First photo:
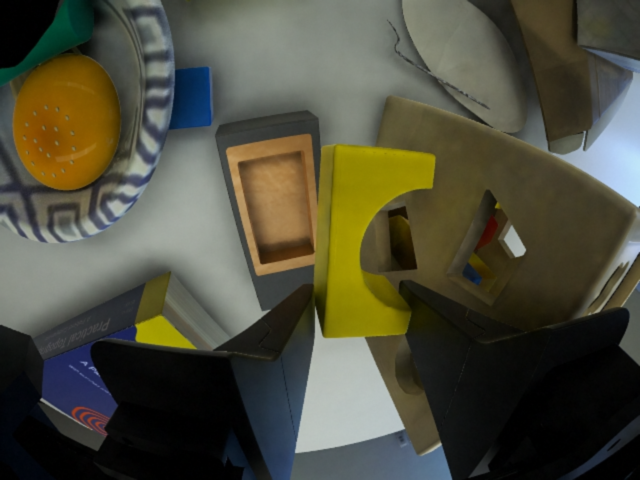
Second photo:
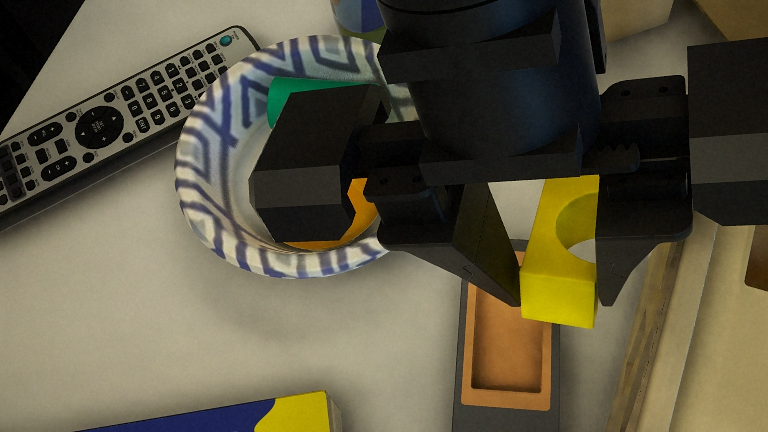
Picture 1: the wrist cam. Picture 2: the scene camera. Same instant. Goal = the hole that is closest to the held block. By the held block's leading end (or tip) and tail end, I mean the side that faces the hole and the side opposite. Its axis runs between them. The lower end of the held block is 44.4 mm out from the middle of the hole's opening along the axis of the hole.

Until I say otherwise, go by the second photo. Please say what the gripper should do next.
Tilt the held block's tail end 7 degrees right and 16 degrees closer to the camera, pivoting on its leading end. Turn it 11 degrees counterclockwise, as seen from its tail end. Move the held block 23.9 mm left and 15.1 mm closer to the camera. Then push it straight in.

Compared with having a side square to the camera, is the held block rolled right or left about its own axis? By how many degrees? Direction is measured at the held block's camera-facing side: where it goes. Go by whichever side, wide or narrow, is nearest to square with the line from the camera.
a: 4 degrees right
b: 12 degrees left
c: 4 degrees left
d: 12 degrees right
b
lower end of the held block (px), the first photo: (354, 227)
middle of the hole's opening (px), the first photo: (279, 212)
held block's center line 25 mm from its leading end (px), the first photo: (372, 249)
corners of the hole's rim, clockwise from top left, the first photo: (236, 162), (304, 149), (315, 253), (260, 265)
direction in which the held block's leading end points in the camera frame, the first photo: [-0.11, -0.31, 0.94]
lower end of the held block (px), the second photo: (570, 268)
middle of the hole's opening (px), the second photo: (508, 326)
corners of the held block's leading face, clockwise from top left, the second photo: (549, 215), (615, 222), (594, 330), (521, 318)
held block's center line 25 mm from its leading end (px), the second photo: (569, 229)
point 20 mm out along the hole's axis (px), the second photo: (509, 311)
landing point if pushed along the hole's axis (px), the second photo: (562, 304)
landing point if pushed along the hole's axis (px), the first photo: (325, 182)

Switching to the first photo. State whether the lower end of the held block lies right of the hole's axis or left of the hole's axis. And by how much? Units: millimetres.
right, 27.8 mm

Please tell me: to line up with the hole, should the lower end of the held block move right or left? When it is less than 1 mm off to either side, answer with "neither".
left

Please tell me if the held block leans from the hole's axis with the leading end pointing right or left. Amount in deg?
right, 1 degree
